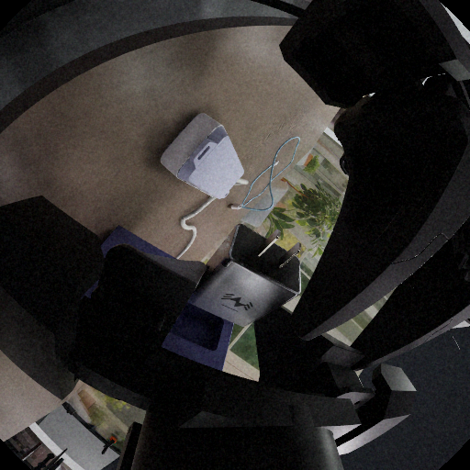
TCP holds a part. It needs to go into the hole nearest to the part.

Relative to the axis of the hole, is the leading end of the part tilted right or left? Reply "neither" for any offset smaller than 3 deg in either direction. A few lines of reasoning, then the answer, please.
Leading end at (222, 299)
50 mm back along its center line: (267, 259)
If it were straight, that would be at (266, 258)
The difference has a component of 0.9 px right
At about 1.72 px/mm, that's 0.9 / 1.72 = 0.5 mm
Its tail end leans asin(0.5 / 50) = 1° that way, so its leading end points left
Answer: neither

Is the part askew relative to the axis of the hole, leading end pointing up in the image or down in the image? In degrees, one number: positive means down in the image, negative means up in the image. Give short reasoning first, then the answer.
Leading end at (222, 299)
50 mm back along its center line: (267, 259)
If it were straight, that would be at (266, 258)
The difference has a component of 0.8 px down in the image
At about 1.59 px/mm, that's 0.8 / 1.59 = 0.5 mm
Its tail end leans asin(0.5 / 50) = 1° that way, so its leading end points up in the image
Answer: -1

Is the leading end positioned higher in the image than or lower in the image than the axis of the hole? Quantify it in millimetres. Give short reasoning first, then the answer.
Leading end at (222, 299), hole at (194, 324)
Gap along the axis ≈ 27.7 mm
Pushed straight in, it lands at (206, 313)
Its miss has a component of 13.3 px up in the image
Scale that way ≈ 1.22 px/mm
Offset = 13.3 / 1.22 = 10.9 mm
Answer: 10.9 mm higher

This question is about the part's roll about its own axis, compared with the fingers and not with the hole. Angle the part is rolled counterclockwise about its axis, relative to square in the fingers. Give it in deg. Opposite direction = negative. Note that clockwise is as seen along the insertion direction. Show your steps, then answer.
Across its leading end, its midline runs from (193, 285) to (249, 311)
Square in the fingers, that would run from (194, 284) to (249, 312)
So it's rolled about 1° counterclockwise
Answer: 1
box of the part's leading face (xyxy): [187, 269, 252, 328]
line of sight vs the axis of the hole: 26 deg
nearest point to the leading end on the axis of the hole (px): (209, 311)
